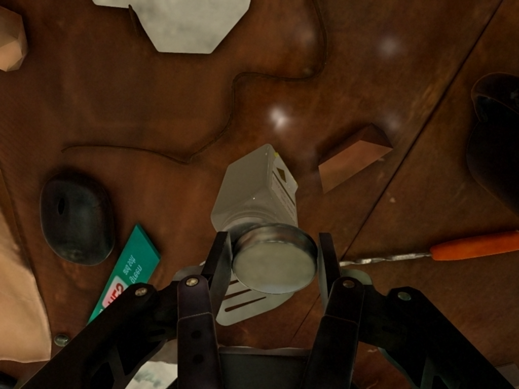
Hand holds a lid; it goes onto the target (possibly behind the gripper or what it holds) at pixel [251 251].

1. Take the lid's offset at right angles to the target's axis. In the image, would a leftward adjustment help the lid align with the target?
Yes

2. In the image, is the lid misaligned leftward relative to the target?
No

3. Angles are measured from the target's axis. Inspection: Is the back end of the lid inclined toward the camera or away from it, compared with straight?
The back end is inclined 10° away from the camera.

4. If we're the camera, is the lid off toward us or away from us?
toward us
